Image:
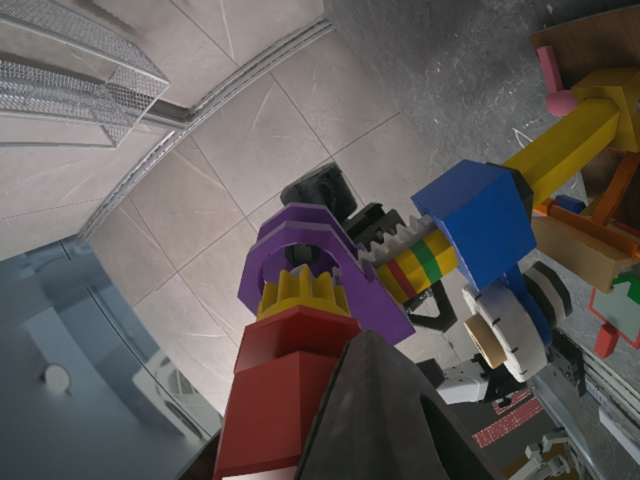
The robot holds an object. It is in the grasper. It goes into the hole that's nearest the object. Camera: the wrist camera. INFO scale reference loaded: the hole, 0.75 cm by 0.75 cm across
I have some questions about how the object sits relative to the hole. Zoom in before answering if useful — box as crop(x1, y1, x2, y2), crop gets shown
crop(260, 220, 360, 320)
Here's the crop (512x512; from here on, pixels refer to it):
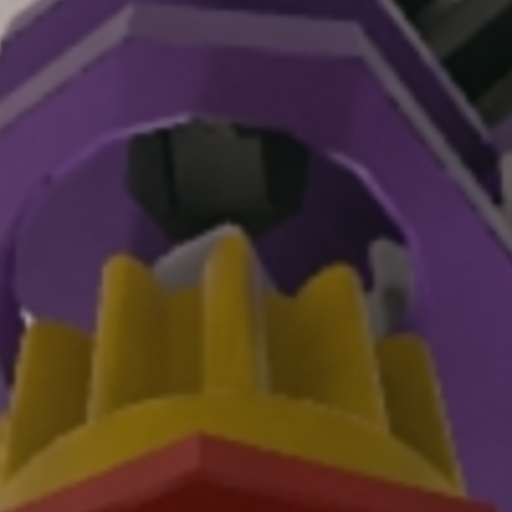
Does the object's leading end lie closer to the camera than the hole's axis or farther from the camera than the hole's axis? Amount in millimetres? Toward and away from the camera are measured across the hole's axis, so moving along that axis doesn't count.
0.4 mm farther
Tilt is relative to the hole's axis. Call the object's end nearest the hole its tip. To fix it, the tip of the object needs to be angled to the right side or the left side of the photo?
It needs to be angled to the right side.
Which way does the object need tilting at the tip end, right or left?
Right
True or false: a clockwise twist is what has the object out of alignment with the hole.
False
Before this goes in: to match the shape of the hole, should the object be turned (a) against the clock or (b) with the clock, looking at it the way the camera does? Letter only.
b
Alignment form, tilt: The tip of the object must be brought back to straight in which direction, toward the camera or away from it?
The tip must be brought back 2° away from the camera.
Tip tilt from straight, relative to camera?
2° toward the camera.
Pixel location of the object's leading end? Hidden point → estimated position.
[217, 258]
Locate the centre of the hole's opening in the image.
[217, 164]
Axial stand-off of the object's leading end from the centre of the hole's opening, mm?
17.3 mm
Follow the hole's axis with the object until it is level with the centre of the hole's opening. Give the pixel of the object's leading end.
[221, 169]
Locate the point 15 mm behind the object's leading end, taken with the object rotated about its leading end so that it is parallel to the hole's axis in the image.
[212, 359]
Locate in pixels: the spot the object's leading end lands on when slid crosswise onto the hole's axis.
[212, 254]
